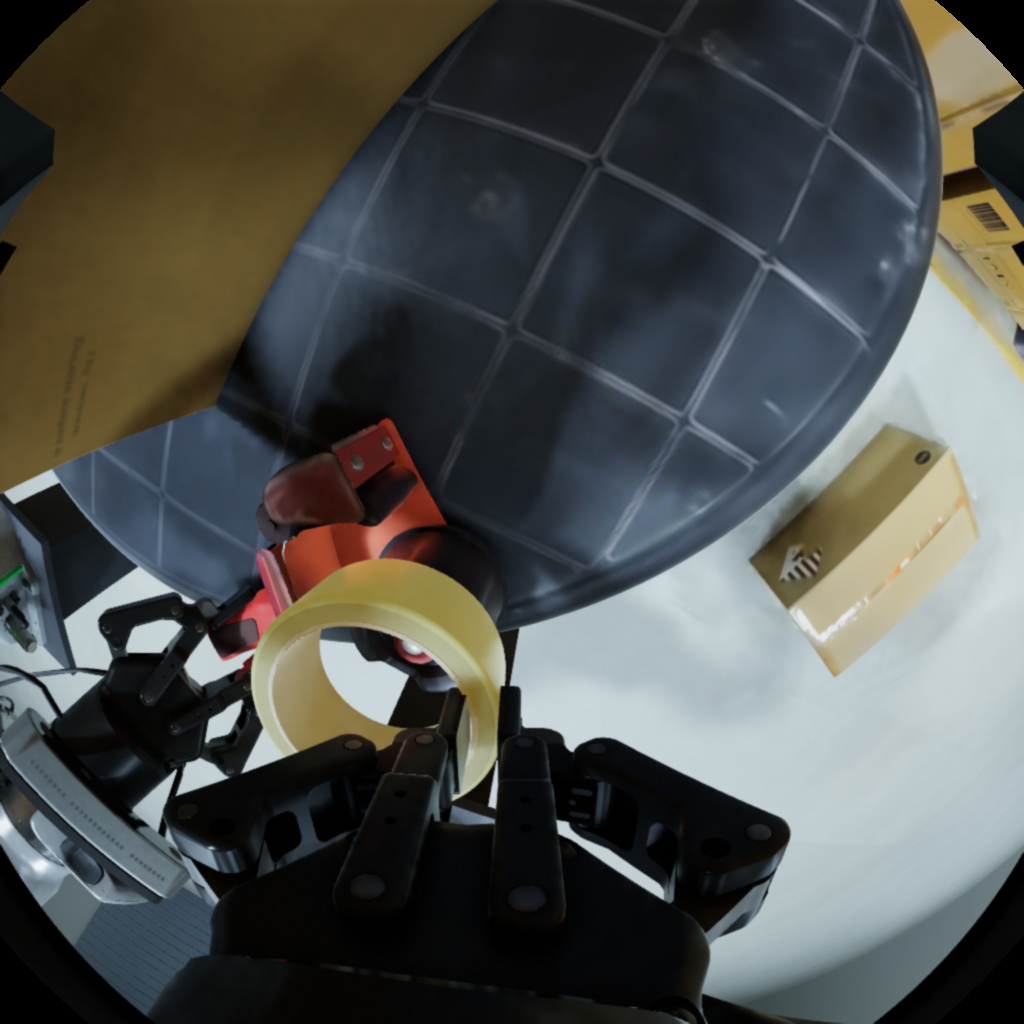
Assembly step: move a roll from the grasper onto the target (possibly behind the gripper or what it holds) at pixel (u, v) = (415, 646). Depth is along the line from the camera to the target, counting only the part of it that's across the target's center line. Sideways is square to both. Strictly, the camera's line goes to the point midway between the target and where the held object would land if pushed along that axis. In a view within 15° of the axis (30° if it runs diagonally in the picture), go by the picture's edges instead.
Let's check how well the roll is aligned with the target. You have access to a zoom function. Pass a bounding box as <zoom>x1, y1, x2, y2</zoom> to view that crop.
<zoom>280, 510, 570, 800</zoom>
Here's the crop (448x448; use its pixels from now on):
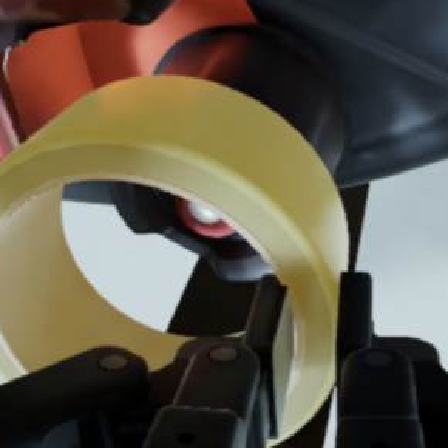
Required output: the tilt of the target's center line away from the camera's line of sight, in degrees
42.4°
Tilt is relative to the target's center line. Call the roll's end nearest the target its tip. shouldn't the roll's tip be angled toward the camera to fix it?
yes
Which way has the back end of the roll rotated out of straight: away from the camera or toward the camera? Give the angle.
Toward the camera, 13.3°
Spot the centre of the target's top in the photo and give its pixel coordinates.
(208, 211)
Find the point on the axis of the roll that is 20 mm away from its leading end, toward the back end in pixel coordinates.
(164, 267)
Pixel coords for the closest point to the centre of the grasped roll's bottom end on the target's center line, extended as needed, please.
(192, 245)
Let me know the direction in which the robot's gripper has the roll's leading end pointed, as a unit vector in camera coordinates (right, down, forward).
[0.01, -0.16, 0.99]
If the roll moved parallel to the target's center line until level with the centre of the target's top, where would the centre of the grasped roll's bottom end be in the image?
(198, 199)
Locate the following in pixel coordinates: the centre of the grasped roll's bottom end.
(181, 233)
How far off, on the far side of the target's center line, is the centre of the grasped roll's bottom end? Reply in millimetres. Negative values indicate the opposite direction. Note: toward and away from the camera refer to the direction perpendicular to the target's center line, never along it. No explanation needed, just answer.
-2.6
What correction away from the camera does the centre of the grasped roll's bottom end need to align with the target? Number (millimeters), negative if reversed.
+2.6
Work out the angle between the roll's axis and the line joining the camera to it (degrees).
31.7°
